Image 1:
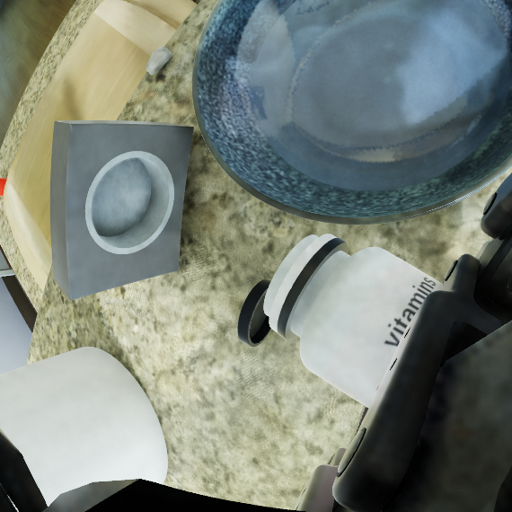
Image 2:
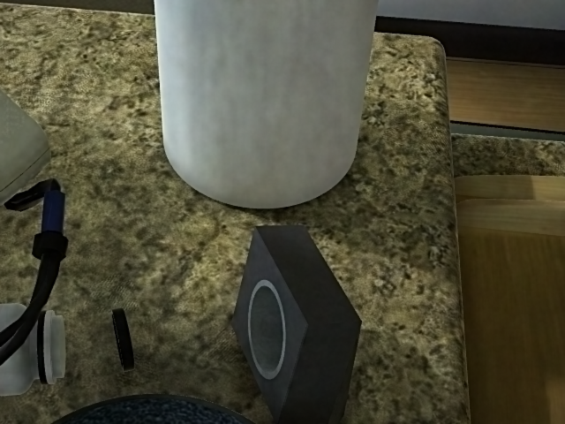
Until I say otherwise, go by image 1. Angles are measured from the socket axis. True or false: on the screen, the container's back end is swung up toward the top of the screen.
False
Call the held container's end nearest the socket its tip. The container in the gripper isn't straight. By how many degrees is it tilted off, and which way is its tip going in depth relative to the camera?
15°, tip toward the camera
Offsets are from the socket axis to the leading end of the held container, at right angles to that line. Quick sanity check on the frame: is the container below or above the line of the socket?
Above
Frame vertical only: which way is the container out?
Toward the top
